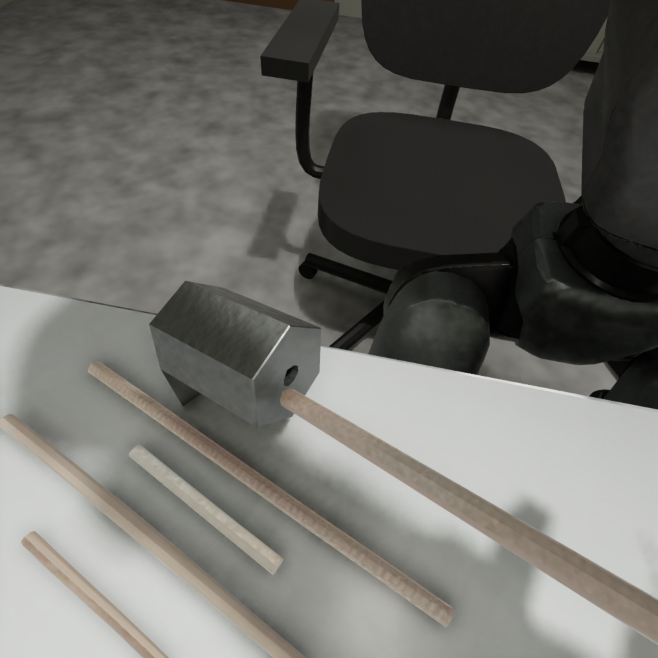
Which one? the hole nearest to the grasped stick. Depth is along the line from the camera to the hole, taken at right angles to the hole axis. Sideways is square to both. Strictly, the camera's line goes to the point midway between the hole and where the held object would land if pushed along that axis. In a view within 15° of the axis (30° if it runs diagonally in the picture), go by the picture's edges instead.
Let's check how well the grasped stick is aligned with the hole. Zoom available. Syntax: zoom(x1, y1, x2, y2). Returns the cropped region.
zoom(220, 340, 350, 470)
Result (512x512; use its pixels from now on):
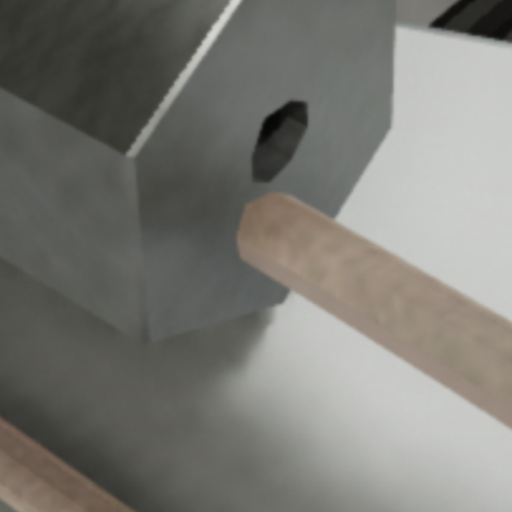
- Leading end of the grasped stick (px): [263, 225]
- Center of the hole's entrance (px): [280, 140]
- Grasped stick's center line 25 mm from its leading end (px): [462, 345]
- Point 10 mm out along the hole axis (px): [366, 183]
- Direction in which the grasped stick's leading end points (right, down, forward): [-0.71, -0.27, 0.65]
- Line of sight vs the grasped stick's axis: 48°
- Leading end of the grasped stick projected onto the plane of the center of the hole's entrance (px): [234, 210]
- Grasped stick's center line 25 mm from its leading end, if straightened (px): [495, 350]
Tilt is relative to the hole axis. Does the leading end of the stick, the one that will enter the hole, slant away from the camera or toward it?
away
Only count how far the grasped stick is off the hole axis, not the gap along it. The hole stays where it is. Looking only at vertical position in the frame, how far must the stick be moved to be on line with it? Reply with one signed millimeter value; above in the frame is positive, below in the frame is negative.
+7.6 mm
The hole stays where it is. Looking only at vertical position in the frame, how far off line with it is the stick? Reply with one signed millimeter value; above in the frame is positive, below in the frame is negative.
-7.6 mm
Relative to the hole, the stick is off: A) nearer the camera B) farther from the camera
A
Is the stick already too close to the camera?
Yes
